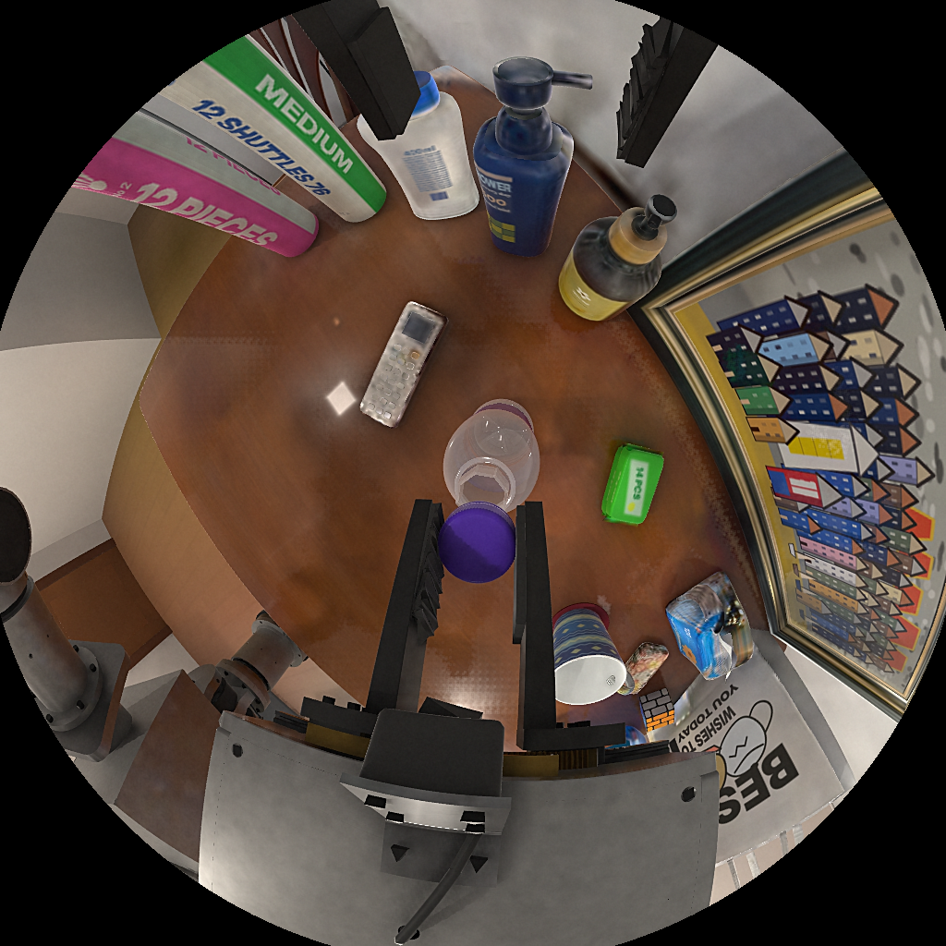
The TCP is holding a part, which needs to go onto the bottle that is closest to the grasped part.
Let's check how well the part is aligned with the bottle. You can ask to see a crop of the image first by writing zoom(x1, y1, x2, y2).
zoom(400, 430, 580, 610)
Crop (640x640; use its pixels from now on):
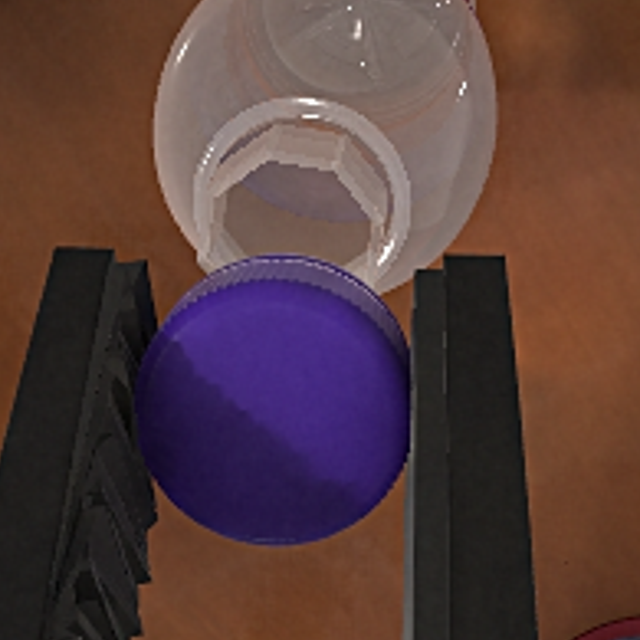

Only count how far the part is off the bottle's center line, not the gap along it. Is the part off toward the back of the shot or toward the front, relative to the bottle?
Toward the back

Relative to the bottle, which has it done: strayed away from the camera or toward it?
away

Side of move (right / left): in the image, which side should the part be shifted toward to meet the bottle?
Left

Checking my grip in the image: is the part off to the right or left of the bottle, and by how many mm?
Right, 3.6 mm

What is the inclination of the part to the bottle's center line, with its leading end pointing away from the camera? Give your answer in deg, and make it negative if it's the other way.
10

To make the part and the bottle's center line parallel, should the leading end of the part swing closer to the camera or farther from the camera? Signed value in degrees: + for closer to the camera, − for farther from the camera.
10
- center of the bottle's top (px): (288, 242)
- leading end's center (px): (283, 377)
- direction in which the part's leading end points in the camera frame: [0.09, -0.10, 0.99]
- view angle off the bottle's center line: 21°
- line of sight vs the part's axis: 17°
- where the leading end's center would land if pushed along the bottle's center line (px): (298, 316)
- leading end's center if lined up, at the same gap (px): (272, 295)
